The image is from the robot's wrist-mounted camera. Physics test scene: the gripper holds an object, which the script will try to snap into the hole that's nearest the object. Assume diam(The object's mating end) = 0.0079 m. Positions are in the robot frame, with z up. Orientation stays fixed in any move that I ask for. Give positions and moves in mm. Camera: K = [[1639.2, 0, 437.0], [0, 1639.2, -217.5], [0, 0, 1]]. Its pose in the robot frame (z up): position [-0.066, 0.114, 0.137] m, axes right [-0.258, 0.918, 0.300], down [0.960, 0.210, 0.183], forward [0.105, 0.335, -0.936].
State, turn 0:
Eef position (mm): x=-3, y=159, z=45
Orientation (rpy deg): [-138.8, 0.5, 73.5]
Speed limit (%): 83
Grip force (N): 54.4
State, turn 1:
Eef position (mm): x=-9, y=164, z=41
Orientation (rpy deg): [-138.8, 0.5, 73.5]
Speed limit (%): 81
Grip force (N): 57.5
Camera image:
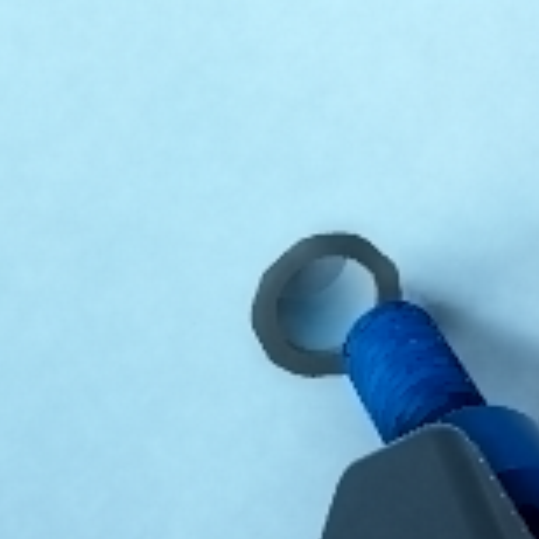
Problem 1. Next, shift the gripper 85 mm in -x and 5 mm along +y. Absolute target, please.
x=-94, y=169, z=41

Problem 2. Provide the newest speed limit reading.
81%

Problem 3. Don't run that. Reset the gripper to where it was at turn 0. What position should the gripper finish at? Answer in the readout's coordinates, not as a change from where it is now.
x=-3, y=159, z=45
